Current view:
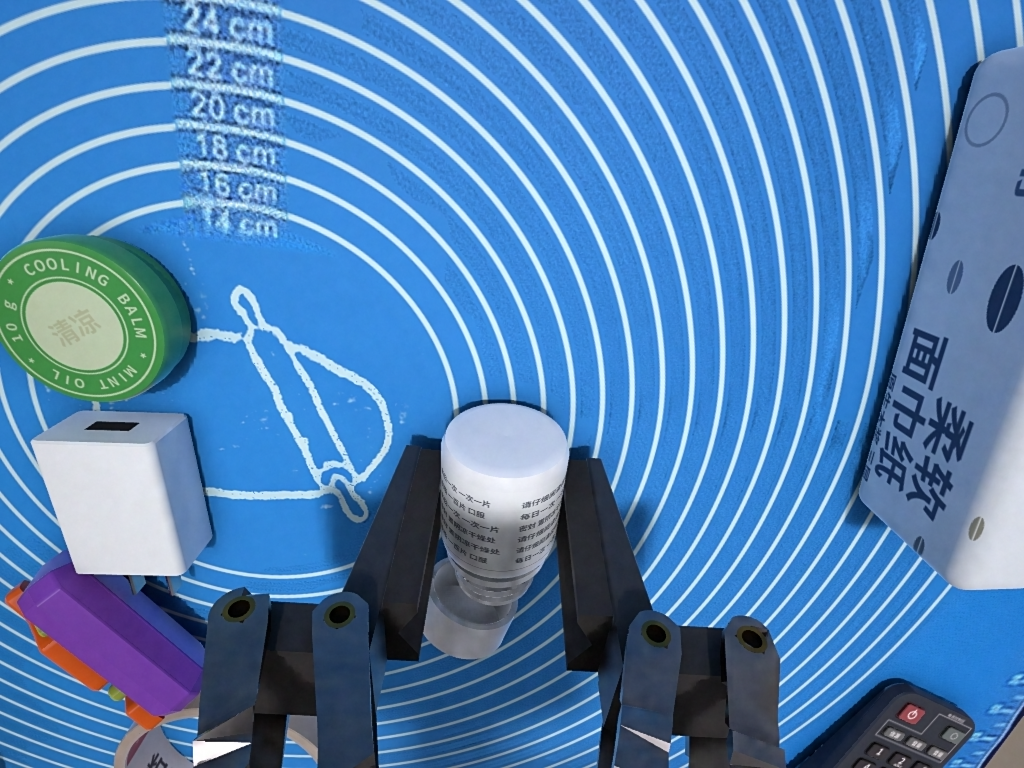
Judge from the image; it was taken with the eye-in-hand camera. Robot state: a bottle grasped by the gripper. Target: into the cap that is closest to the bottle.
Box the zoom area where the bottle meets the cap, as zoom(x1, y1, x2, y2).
zoom(340, 390, 670, 720)
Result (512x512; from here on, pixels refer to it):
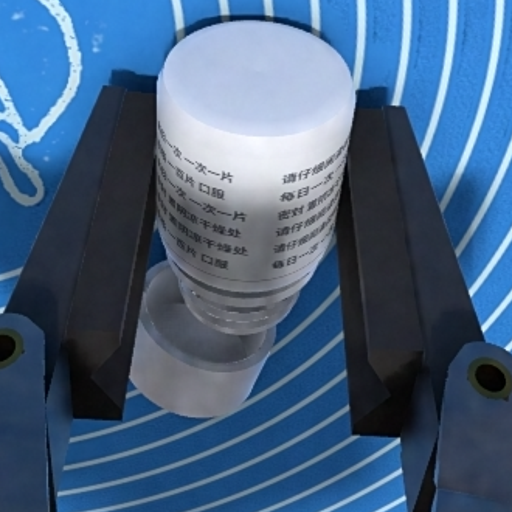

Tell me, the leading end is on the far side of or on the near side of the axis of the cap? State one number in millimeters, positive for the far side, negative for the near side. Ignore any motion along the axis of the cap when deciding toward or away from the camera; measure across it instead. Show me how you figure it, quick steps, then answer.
Leading end at [239, 285], cap at [207, 308]
Gap along the axis ≈ 6.7 mm
Pushed straight in, it lands at [229, 307]
Its miss has a component of 10.5 px to the far side
Scale that way ≈ 3.27 px/mm
Offset = 10.5 / 3.27 = 3.2 mm
So: 3.2

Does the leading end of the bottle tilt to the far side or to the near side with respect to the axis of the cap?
far side

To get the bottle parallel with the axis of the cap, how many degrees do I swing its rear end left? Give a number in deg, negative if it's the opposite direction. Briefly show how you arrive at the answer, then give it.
Leading end at [239, 285]
50 mm back along its center line: [255, 106]
If it were straight, that would be at [321, 95]
The difference has a component of 55.6 px left
At about 5.27 px/mm, that's 55.6 / 5.27 = 10.6 mm
Its rear end leans asin(10.6 / 50) = 12° that way, so its leading end points right
So: -12
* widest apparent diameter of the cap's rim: 128 px
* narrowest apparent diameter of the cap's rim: 91 px
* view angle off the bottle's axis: 39°
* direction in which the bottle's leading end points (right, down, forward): [-0.08, 0.85, 0.52]
